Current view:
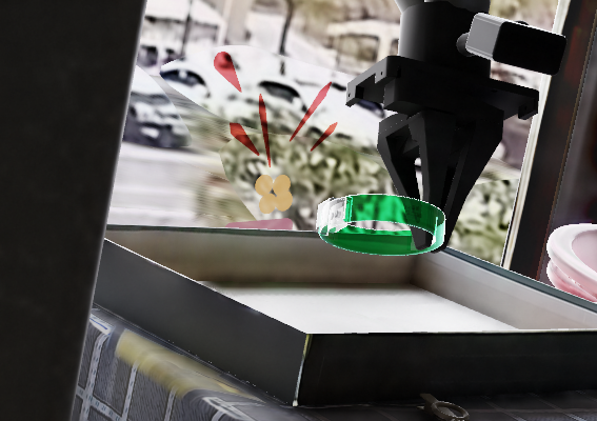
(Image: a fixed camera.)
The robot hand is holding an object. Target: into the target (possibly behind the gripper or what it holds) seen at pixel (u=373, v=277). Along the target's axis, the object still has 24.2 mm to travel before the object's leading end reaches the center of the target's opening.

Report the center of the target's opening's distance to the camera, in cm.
94.8 cm

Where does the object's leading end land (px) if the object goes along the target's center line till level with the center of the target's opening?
(372, 278)

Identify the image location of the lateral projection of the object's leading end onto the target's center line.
(381, 237)

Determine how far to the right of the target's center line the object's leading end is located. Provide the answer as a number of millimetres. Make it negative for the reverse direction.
-1

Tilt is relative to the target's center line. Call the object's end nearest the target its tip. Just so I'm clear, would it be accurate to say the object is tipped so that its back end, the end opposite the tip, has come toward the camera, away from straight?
No

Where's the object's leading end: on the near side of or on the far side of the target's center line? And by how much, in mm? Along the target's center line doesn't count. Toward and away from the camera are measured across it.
Hard to tell from this view: somewhere between 14 mm to the near side and 0 mm. I'd look again from closer, or from another side.
